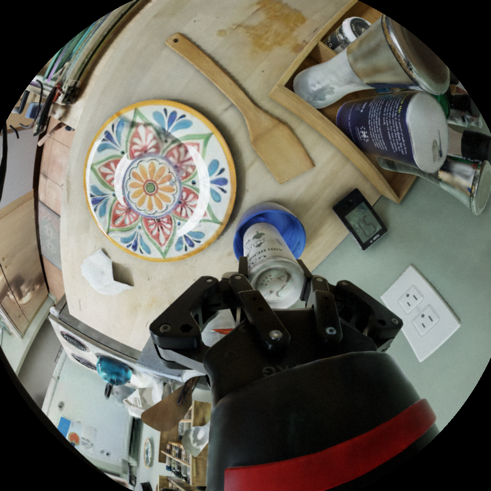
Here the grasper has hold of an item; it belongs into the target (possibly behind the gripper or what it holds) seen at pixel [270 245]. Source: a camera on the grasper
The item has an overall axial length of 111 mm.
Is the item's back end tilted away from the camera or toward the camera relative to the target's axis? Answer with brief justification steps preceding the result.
Leading end at [262, 240]
50 mm back along its center line: [266, 256]
If it were straight, that would be at [268, 263]
The difference has a component of 7.1 px toward the camera
At about 0.73 px/mm, that's 7.1 / 0.73 = 9.7 mm
Its back end leans asin(9.7 / 50) = 11° that way, so its leading end points away from the camera
=> toward
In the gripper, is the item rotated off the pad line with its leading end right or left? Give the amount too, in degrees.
1° right
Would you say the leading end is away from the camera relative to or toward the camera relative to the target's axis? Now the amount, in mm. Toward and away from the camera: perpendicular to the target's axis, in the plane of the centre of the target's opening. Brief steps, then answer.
Leading end at [262, 240], target at [270, 245]
Gap along the axis ≈ 15.9 mm
Pushed straight in, it lands at [260, 234]
Its miss has a component of 13.2 px toward the camera
Scale that way ≈ 0.6 px/mm
Offset = 13.2 / 0.6 = 22.0 mm
=> 22.0 mm toward
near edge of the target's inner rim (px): [261, 213]
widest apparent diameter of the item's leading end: 38 px
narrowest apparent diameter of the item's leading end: 36 px
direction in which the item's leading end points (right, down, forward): [-0.01, -0.37, 0.93]
